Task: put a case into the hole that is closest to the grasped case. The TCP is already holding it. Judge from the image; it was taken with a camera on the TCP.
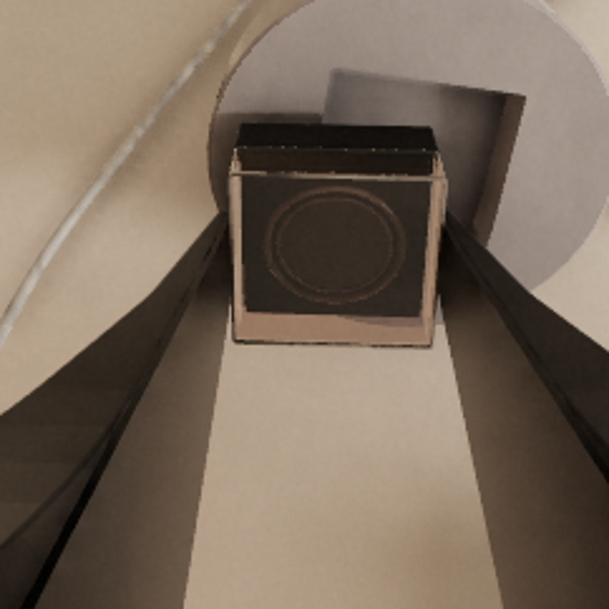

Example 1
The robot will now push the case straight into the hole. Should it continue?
Not yet. Roll the case 8° clockwise, as seen from its tail end. Move the case 18.4 mm to the right and 5.3 mm toward the viewer. Then slide it straight in.
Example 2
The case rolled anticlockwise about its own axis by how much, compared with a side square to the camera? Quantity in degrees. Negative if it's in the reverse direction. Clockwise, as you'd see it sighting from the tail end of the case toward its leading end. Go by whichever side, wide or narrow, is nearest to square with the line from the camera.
-3
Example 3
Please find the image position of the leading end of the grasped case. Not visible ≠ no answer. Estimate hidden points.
(333, 203)
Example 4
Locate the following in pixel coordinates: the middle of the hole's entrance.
(411, 166)
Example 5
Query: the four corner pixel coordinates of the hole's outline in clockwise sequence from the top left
(331, 67), (529, 95), (485, 256), (302, 231)
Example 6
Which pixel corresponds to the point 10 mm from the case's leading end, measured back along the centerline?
(334, 236)
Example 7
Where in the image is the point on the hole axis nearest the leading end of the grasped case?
(413, 175)
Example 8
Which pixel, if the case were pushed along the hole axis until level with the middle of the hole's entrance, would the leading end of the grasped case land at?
(333, 193)
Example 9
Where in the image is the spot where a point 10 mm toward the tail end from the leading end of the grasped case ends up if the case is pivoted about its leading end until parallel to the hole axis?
(334, 235)
